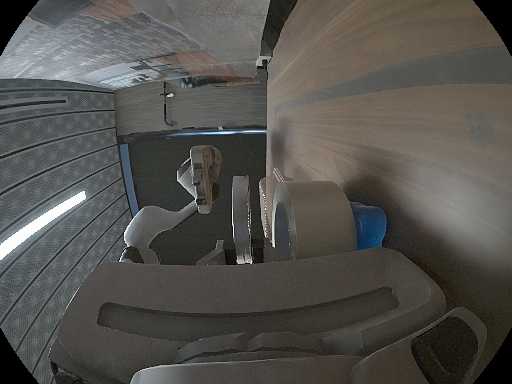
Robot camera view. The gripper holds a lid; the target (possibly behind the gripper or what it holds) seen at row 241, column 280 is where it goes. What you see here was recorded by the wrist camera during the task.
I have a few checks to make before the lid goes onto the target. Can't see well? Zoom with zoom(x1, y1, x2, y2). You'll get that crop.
zoom(90, 70, 380, 360)
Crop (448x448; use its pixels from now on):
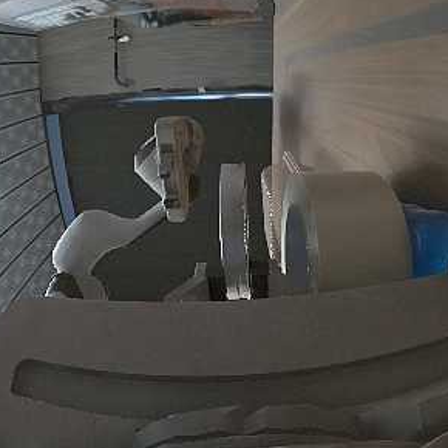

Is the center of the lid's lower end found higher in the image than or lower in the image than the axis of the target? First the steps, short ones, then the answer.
Leading end at (246, 230), target at (294, 264)
Gap along the axis ≈ 28.9 mm
Pushed straight on, it lands at (292, 229)
Its miss has a component of 35.4 px toward the top of the picture
Scale that way ≈ 1.58 px/mm
Offset = 35.4 / 1.58 = 22.4 mm
Answer: Higher

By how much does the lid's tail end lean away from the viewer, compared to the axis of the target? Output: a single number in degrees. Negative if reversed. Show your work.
If it were straight, the lid would be seen about 88° from end-on
It's seen about 88° from end-on
Its tail end leans 88 - 88 = 0°
Answer: 0

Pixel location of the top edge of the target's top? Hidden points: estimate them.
(289, 173)

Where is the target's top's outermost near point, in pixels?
(318, 270)

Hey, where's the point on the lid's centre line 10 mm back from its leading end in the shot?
(230, 231)

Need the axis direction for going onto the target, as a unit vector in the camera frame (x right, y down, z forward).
[1.00, -0.02, 0.07]

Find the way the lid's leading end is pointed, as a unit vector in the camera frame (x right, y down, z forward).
[1.00, -0.04, 0.07]

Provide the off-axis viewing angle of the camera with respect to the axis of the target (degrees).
80 degrees

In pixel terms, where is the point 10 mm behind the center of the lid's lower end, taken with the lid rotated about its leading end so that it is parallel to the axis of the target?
(230, 231)
